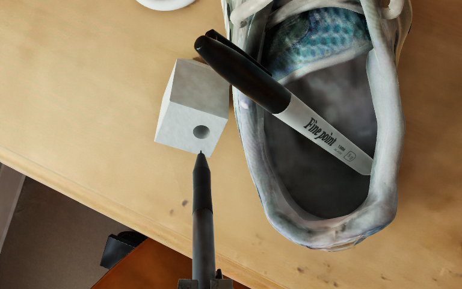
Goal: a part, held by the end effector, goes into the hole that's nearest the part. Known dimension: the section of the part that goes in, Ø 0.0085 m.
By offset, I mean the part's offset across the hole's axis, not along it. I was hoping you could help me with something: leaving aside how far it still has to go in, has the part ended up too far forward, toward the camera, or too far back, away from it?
back
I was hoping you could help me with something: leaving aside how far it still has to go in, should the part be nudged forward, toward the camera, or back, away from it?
forward
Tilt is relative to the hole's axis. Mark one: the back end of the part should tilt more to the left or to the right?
left
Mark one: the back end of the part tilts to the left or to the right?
right
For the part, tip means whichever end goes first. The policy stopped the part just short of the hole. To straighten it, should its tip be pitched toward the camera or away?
Its tip should be pitched toward the camera.
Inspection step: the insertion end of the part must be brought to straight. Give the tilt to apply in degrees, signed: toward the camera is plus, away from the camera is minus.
6.3°
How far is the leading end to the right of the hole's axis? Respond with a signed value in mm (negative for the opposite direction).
0.5
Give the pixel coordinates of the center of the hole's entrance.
[201, 132]
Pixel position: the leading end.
[200, 150]
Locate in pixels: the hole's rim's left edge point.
[192, 131]
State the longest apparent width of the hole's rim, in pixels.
17 px
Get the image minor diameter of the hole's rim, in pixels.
14 px
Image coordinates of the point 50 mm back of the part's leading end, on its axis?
[204, 214]
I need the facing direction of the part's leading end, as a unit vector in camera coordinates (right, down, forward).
[-0.08, -0.54, 0.84]
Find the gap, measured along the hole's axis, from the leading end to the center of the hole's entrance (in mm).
12.5 mm
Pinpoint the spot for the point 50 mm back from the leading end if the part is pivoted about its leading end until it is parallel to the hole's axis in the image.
[194, 223]
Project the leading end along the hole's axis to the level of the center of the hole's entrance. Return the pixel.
[202, 135]
